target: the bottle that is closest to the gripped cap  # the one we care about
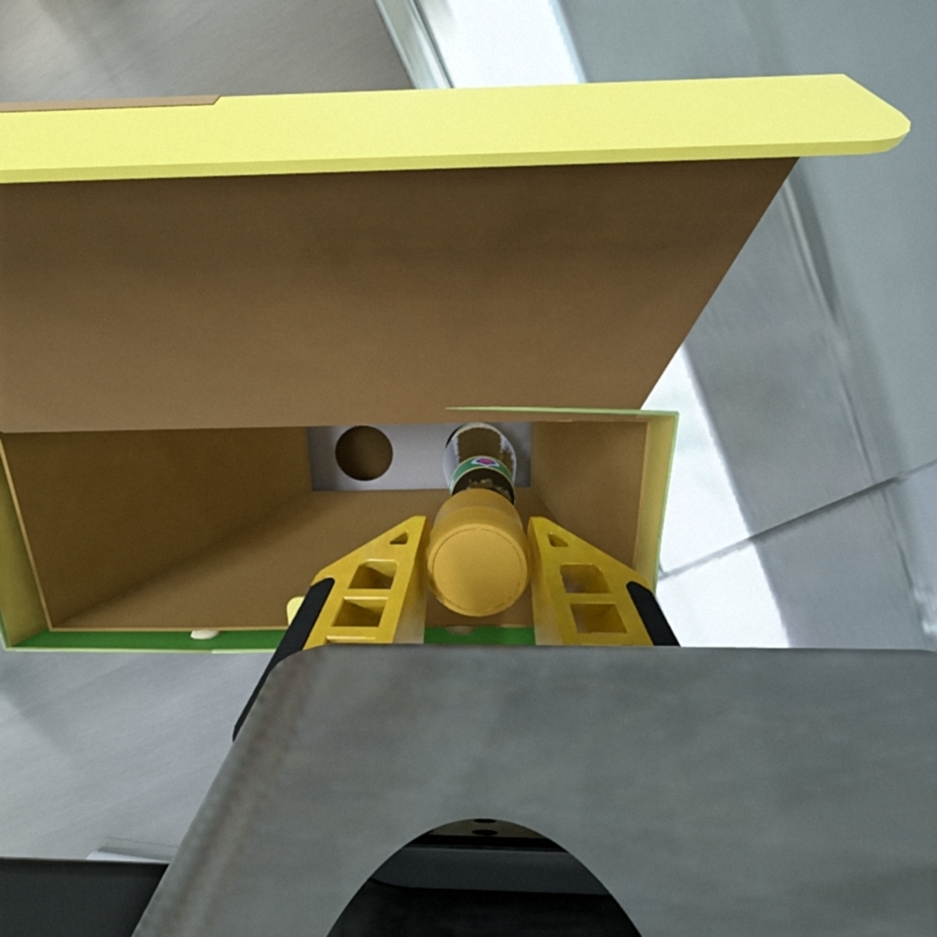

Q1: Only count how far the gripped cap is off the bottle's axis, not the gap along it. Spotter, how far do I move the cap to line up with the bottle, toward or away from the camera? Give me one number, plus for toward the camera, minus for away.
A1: -3 mm
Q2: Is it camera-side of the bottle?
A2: Yes.
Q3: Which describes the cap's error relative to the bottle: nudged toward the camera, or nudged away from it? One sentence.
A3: It's nudged toward the camera.
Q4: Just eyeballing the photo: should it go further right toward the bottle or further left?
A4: It should go further right.
